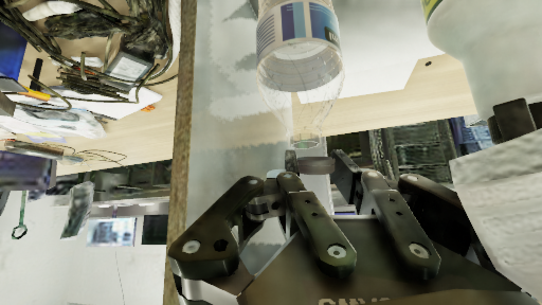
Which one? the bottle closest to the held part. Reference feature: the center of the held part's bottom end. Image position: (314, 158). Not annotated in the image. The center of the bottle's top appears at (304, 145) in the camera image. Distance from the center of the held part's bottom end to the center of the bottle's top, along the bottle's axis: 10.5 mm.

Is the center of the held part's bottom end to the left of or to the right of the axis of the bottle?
right
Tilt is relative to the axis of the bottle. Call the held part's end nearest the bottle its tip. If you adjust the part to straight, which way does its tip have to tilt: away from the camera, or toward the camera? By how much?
Away from the camera, 19 degrees
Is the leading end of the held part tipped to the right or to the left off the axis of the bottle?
right
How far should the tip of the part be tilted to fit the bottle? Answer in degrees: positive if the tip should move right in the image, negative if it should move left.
-4°
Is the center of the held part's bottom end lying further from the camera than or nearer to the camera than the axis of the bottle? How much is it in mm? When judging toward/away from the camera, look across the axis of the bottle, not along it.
Can't tell exactly from this view: probably between 6.0 mm nearer and 6.0 mm further. I'd look again from closer, or from another side.
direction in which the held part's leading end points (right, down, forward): [-0.03, -1.00, -0.08]
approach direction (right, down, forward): [-0.04, -0.97, 0.25]
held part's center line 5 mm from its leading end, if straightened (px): (315, 165)
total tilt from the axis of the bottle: 19°
